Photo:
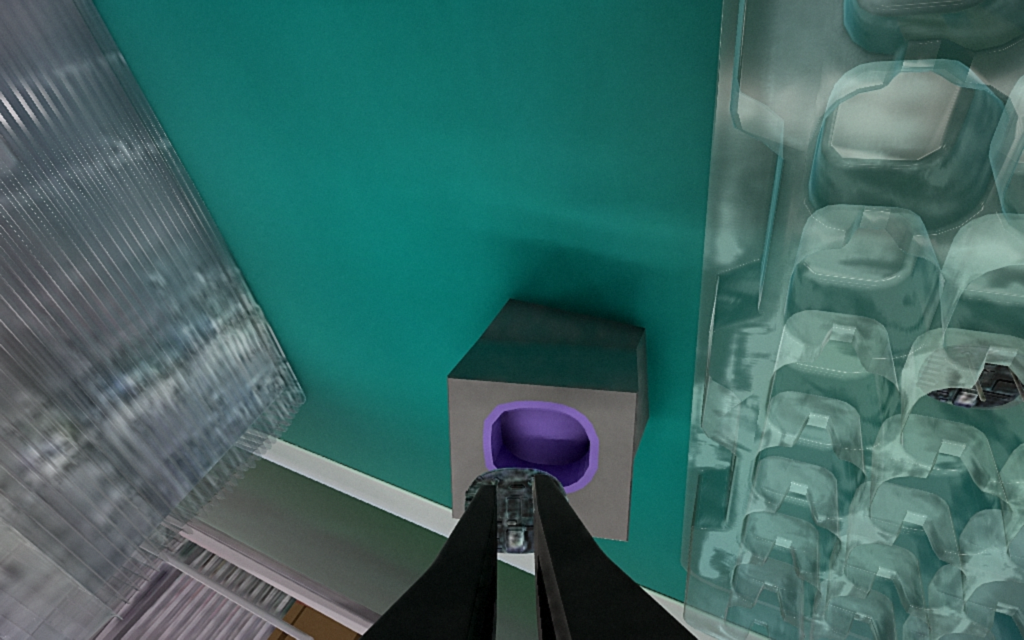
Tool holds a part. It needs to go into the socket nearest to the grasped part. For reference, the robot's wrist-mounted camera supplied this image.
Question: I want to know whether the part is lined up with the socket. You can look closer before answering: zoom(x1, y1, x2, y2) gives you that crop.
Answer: zoom(320, 290, 640, 610)
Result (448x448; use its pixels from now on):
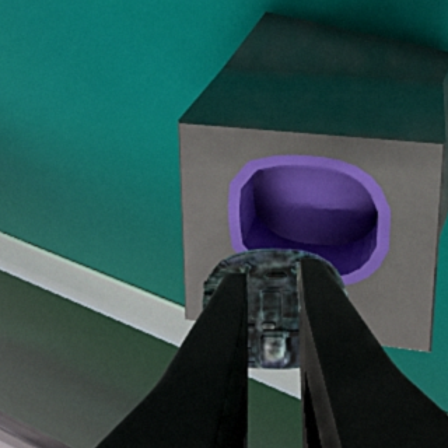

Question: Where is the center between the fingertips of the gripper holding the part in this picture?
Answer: (273, 300)

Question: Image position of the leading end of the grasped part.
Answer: (273, 308)

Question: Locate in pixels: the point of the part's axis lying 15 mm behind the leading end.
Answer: (274, 357)

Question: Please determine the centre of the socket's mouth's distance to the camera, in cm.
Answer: 15.7 cm

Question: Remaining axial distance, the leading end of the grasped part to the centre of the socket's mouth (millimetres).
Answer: 29.3 mm

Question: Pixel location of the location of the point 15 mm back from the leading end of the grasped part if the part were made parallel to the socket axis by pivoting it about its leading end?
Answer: (253, 369)

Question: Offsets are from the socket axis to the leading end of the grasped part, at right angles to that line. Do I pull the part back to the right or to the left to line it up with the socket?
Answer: right

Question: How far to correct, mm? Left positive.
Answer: -0.9 mm

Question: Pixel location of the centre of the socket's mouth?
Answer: (306, 222)

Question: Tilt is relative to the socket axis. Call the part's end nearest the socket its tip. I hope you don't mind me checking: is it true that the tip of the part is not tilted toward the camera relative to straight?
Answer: Yes

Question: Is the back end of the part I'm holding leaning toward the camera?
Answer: Yes.

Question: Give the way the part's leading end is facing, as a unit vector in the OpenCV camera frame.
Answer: [0.00, -0.13, 0.99]

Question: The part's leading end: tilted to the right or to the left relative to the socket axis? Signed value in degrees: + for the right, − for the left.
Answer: -9

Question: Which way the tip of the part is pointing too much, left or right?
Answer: It points too much to the left.

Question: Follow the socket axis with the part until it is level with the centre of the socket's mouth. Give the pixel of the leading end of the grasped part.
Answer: (302, 221)
